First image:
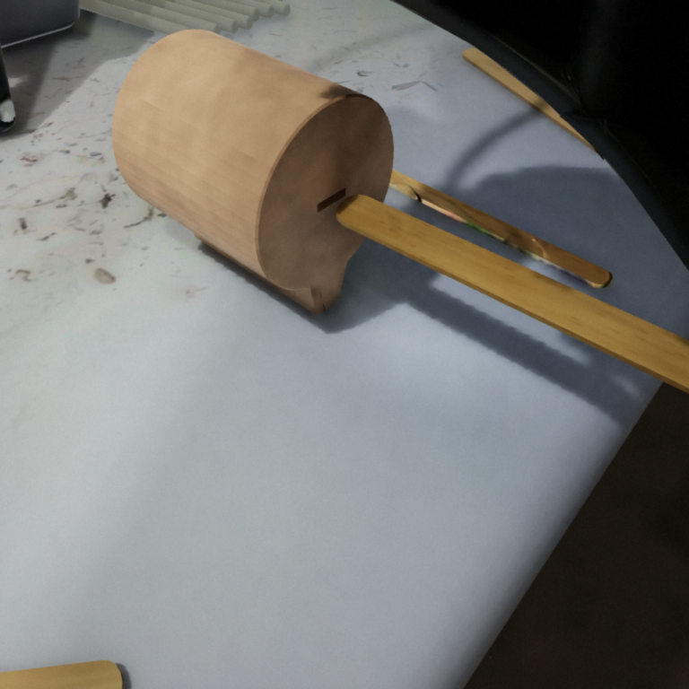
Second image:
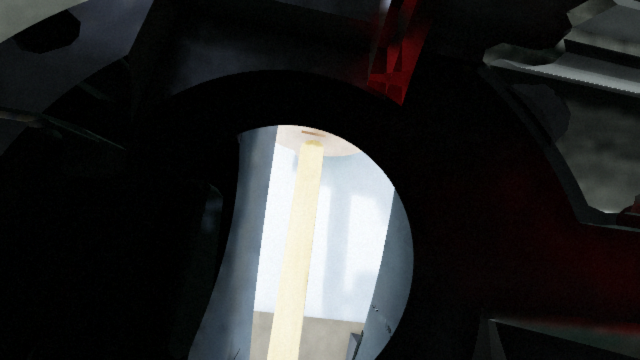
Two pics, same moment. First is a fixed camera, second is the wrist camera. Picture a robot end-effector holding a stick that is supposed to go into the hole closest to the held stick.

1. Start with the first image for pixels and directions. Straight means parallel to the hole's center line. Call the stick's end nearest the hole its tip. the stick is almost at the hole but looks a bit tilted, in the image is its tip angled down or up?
its tip is angled down.
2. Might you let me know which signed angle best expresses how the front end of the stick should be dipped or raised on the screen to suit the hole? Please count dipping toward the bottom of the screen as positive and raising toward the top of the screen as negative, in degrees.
-2°
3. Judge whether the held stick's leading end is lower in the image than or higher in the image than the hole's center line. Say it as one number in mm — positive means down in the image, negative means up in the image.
-0.2
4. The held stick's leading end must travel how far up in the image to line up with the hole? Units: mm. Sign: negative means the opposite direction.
-0.2
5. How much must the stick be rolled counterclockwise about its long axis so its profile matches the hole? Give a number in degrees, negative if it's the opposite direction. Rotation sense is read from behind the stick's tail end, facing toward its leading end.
-15
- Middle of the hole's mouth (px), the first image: [331, 199]
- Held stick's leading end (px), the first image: [341, 204]
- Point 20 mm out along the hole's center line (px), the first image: [388, 229]
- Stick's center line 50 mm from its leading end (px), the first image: [502, 279]
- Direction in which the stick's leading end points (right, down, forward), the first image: [-0.77, -0.46, 0.45]
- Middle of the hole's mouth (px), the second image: [313, 134]
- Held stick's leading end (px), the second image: [313, 140]
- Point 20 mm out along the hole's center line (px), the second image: [307, 174]
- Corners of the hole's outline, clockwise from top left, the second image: [301, 130], [326, 135], [325, 137], [301, 132]
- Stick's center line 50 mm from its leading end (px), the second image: [297, 253]
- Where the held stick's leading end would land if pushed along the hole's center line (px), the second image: [314, 134]
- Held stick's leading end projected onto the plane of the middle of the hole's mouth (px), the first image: [332, 199]
